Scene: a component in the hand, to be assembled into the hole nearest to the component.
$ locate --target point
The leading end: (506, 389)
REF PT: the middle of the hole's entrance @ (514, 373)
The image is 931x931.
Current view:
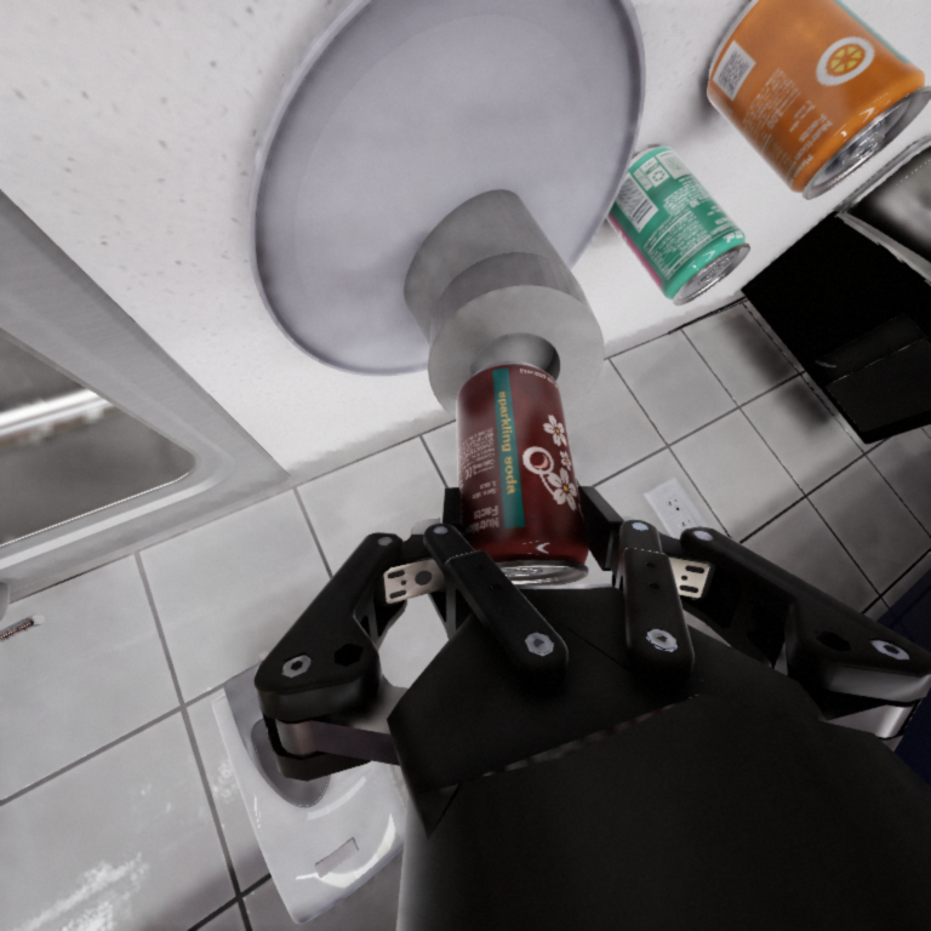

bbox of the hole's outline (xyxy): [469, 332, 560, 407]
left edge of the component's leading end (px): (465, 395)
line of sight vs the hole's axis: 38°
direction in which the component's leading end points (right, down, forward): [-0.02, -0.89, 0.46]
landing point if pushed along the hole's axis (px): (501, 354)
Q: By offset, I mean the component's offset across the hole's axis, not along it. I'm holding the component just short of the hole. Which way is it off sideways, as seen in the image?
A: Left.
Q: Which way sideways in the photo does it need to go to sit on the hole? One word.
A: right
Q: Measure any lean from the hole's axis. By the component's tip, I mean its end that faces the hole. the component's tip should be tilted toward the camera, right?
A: no
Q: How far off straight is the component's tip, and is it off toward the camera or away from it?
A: 10°, toward the camera
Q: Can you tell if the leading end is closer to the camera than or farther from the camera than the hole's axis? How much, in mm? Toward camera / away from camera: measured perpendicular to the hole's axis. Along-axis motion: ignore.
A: closer, 16 mm
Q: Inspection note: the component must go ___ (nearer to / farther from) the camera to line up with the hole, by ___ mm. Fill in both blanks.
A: Farther from, 16 mm
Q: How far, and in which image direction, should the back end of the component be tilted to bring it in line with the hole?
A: 2° to the right
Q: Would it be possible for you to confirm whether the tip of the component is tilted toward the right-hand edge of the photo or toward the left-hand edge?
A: It is tilted toward the right-hand edge.
